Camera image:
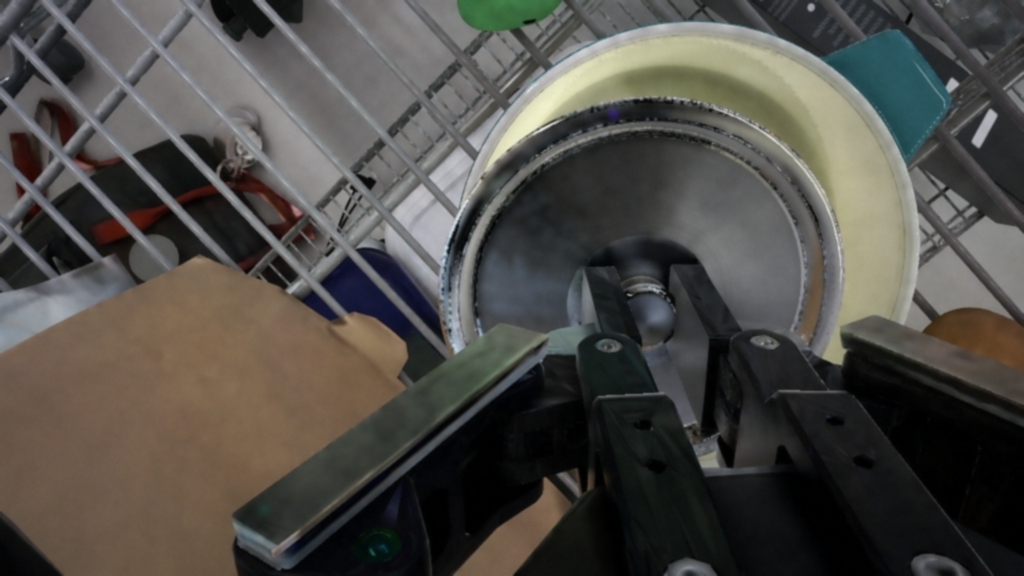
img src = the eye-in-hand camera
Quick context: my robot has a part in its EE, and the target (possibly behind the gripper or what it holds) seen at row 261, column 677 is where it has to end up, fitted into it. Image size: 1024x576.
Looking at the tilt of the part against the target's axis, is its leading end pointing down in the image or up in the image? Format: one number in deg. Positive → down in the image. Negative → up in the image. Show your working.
Leading end at (636, 296)
10 mm back along its center line: (642, 313)
If it were straight, that would be at (639, 305)
The difference has a component of 8.7 px down in the image
At about 4.1 px/mm, that's 8.7 / 4.1 = 2.1 mm
Its rear end leans asin(2.1 / 10) = 12° that way, so its leading end points up in the image
Final answer: -12

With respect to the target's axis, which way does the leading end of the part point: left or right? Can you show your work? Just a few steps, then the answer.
Leading end at (636, 296)
10 mm back along its center line: (642, 313)
If it were straight, that would be at (639, 305)
The difference has a component of 4.2 px right
At about 4.26 px/mm, that's 4.2 / 4.26 = 1.0 mm
Its rear end leans asin(1.0 / 10) = 6° that way, so its leading end points left
Final answer: left

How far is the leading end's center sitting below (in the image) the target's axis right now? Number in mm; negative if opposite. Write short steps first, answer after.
Leading end at (636, 296), target at (677, 261)
Gap along the axis ≈ 19.6 mm
Pushed straight in, it lands at (632, 282)
Its miss has a component of 22.2 px down in the image
Scale that way ≈ 3.57 px/mm
Offset = 22.2 / 3.57 = 6.2 mm
Final answer: 6.2
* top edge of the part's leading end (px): (649, 123)
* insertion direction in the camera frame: [0.12, -0.19, 0.98]
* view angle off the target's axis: 11°
